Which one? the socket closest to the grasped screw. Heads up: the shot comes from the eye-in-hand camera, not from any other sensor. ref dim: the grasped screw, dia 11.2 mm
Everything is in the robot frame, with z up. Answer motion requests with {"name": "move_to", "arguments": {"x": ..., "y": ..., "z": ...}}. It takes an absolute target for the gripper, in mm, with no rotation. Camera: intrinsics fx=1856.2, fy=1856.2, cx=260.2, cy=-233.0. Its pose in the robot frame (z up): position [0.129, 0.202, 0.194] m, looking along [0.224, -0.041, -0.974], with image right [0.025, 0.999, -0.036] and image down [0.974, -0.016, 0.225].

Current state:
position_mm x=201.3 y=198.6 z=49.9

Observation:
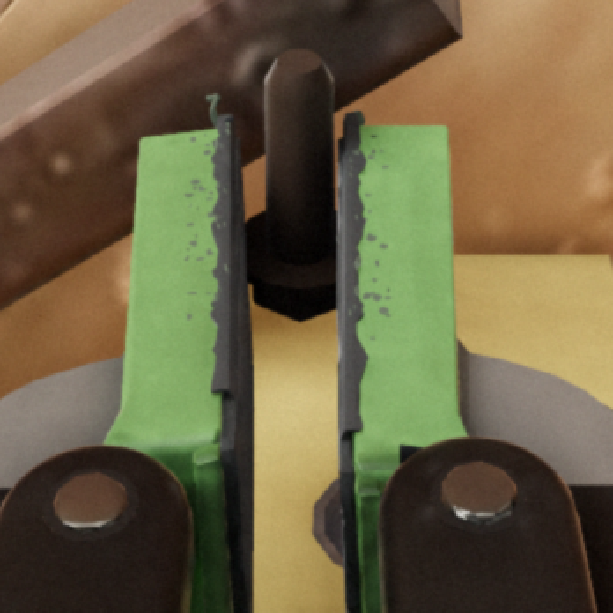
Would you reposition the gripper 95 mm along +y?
{"name": "move_to", "arguments": {"x": 201.3, "y": 293.6, "z": 49.9}}
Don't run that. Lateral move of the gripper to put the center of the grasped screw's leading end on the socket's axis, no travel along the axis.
{"name": "move_to", "arguments": {"x": 201.3, "y": 208.3, "z": 47.7}}
